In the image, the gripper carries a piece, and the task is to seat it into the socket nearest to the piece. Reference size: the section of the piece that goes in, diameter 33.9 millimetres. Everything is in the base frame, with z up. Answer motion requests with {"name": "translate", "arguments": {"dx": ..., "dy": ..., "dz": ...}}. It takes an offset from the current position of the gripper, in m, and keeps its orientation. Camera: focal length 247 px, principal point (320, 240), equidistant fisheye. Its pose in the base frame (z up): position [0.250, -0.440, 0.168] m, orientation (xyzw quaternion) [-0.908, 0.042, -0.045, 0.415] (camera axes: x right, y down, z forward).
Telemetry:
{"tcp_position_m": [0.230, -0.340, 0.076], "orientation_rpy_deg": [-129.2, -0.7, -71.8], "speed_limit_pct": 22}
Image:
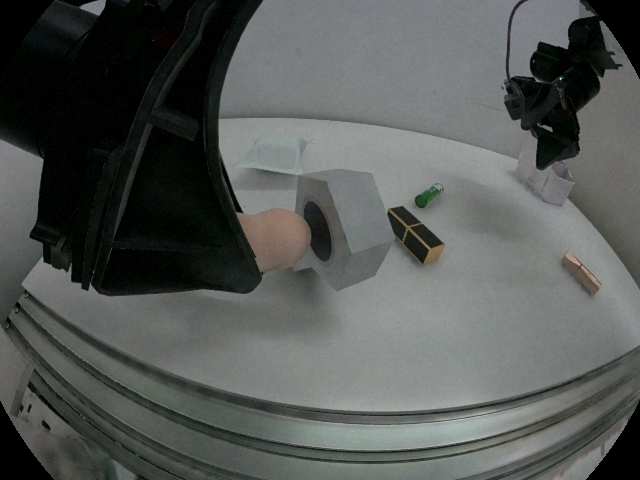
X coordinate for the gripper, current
0.230 m
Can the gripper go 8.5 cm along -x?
{"name": "translate", "arguments": {"dx": -0.085, "dy": 0.000, "dz": 0.000}}
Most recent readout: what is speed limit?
22%
